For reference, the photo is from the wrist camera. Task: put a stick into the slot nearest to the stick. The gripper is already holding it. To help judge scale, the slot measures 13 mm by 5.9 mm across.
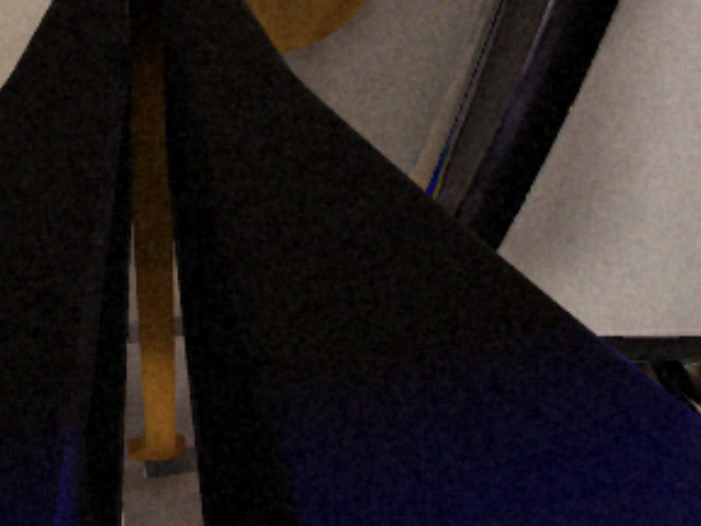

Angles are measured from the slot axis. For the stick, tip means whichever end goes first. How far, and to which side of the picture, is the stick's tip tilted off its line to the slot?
3° to the left

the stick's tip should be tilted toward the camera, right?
yes

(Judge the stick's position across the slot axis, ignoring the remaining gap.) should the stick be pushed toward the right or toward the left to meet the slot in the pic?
toward the right
